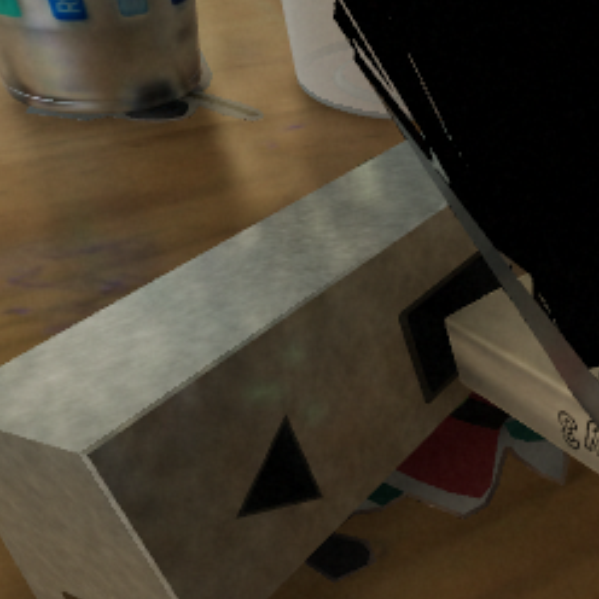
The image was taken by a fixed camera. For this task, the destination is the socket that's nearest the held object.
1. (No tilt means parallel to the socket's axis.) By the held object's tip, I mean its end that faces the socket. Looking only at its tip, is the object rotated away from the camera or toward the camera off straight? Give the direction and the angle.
Away from the camera, 15°
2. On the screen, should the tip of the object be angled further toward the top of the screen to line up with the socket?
No
